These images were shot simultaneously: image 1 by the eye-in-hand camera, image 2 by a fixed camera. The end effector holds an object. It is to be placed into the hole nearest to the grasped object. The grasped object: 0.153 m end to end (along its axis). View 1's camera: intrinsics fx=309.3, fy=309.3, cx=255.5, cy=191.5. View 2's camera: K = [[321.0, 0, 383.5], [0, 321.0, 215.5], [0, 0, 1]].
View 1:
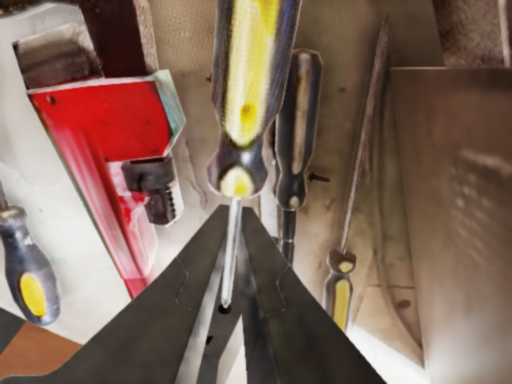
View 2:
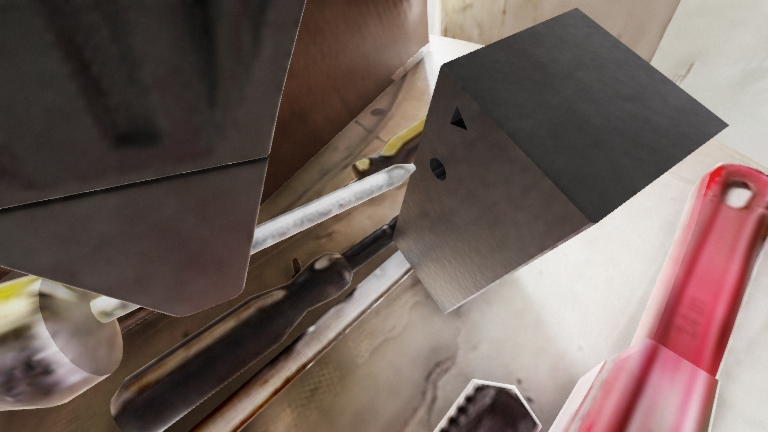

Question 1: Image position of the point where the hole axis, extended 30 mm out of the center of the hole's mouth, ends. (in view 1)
[230, 261]

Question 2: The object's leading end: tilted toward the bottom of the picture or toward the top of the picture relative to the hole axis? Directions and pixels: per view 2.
Down

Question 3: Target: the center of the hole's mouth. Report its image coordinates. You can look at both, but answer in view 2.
[437, 169]

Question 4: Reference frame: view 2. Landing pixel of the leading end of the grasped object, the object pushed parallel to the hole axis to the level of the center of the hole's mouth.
[437, 154]

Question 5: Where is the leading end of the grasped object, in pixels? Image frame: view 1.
[225, 306]

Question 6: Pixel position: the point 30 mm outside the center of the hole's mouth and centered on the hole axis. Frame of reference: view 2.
[332, 226]

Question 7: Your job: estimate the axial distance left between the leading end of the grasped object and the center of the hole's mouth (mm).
7.2

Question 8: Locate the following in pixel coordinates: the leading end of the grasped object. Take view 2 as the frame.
[413, 167]

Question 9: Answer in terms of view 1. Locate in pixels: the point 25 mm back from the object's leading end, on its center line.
[230, 267]

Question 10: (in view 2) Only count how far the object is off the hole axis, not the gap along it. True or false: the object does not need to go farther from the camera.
False

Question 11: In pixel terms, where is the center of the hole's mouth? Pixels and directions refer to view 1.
[224, 309]

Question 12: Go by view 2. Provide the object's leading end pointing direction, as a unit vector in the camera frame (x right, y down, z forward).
[0.84, -0.41, 0.35]

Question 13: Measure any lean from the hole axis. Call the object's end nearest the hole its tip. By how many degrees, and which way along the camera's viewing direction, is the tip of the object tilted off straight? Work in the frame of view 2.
3° away from the camera

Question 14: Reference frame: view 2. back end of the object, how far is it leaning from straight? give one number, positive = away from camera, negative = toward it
-3°

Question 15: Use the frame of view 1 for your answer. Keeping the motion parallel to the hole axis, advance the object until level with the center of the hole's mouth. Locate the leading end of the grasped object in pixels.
[223, 317]
